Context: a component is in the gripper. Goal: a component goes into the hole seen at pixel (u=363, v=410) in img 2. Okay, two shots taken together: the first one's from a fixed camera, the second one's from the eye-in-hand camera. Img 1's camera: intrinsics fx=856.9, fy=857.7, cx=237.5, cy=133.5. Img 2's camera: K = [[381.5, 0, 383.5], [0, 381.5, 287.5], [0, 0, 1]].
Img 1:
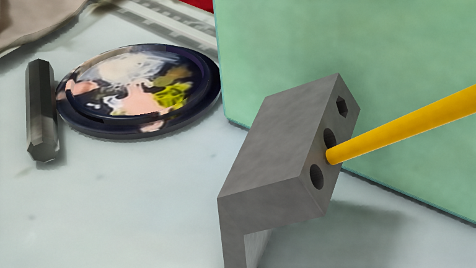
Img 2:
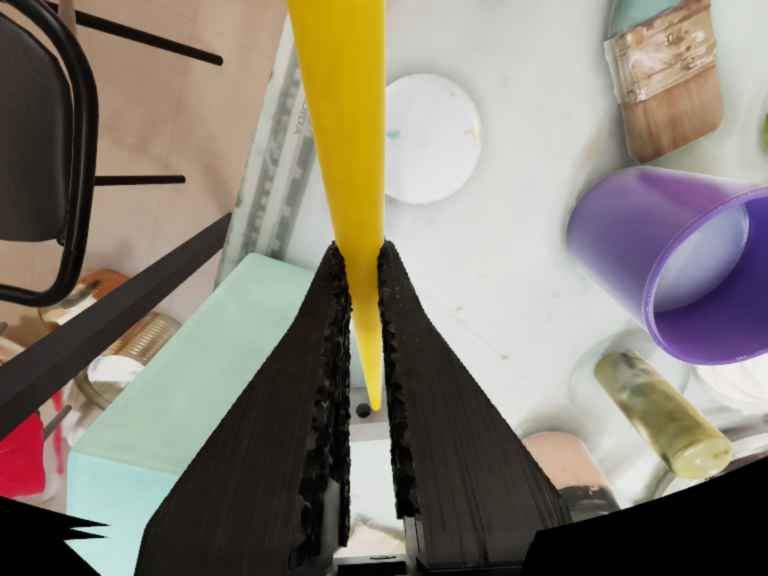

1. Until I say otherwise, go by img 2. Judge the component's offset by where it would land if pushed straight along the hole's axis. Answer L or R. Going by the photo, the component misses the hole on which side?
R
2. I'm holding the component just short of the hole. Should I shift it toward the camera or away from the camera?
I should shift it toward the camera.
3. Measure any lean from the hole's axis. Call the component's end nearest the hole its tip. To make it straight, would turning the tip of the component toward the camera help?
Yes
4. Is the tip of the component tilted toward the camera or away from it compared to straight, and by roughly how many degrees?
Away from the camera, 6°
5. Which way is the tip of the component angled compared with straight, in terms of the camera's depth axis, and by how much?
Away from the camera, 6°
